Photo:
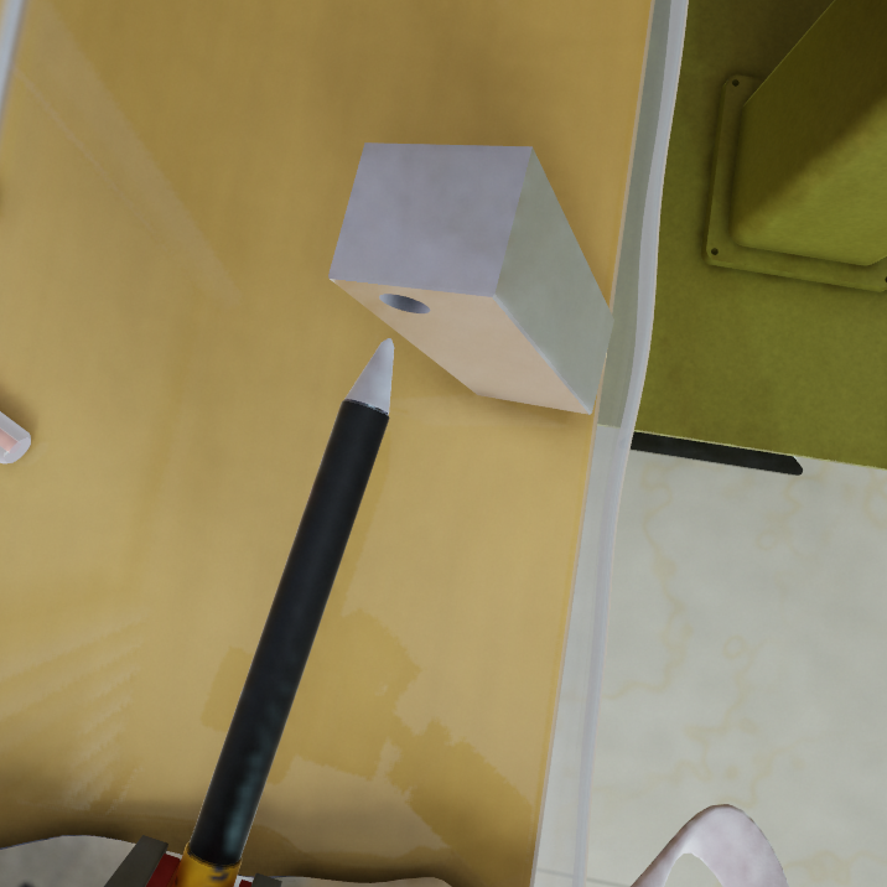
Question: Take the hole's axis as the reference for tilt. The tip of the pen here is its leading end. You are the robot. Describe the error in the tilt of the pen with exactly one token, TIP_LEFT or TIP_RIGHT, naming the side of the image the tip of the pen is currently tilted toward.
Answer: TIP_RIGHT
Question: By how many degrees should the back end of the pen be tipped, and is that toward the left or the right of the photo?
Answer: 4°, toward the right.
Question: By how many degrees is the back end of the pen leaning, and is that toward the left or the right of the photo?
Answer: 4°, toward the left.
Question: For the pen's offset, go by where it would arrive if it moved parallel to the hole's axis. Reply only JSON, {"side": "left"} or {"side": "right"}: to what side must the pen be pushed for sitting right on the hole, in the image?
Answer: {"side": "right"}
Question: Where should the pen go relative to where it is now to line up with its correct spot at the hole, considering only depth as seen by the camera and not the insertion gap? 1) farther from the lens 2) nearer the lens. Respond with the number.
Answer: 1
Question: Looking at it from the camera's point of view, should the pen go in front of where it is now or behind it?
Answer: behind
